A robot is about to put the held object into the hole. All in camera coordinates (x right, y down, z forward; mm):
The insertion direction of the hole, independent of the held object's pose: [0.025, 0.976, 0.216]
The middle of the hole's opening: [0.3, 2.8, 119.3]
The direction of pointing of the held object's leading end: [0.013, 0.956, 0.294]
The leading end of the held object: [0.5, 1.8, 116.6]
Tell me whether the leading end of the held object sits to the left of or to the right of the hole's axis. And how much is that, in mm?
Right, 0.3 mm
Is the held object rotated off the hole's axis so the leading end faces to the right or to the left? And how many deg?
Left, 1°
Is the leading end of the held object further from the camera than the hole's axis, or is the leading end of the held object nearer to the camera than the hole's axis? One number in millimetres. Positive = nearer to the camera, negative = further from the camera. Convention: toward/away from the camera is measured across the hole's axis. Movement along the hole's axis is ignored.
2.3
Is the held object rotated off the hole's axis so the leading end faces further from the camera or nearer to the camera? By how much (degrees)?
Further, 5°
